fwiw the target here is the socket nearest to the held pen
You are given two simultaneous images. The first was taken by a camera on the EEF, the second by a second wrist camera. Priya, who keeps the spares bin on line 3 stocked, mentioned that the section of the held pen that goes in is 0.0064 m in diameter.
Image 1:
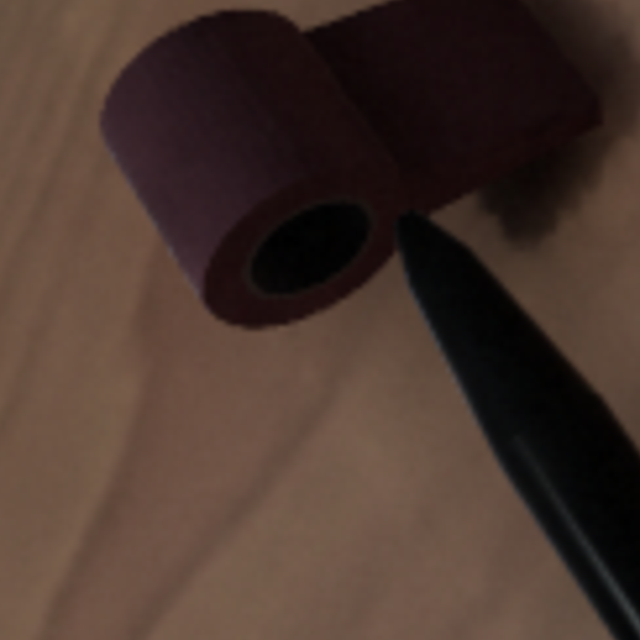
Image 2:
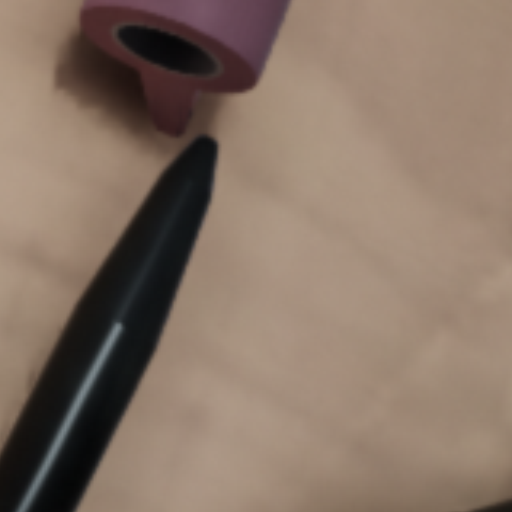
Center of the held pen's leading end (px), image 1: [404, 216]
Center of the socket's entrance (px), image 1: [311, 248]
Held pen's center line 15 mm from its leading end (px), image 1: [514, 376]
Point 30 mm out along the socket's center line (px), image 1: [519, 563]
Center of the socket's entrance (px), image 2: [166, 50]
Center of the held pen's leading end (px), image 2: [209, 138]
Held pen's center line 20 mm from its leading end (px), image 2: [114, 330]
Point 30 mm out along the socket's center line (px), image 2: [42, 354]
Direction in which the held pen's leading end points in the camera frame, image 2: [0.47, -0.86, 0.19]
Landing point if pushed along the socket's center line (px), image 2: [227, 91]
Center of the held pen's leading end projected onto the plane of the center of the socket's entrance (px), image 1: [371, 170]
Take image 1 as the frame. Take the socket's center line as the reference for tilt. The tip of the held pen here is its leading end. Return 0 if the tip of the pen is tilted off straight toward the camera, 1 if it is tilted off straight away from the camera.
0
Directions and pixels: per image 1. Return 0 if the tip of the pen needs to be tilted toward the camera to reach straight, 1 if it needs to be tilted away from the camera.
1
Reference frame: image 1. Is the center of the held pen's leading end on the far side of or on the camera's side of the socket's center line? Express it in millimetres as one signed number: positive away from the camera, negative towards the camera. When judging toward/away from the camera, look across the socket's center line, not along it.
-4
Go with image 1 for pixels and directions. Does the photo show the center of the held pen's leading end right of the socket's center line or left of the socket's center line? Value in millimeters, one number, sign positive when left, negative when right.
-7
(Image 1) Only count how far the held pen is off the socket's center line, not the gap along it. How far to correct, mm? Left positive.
7 mm
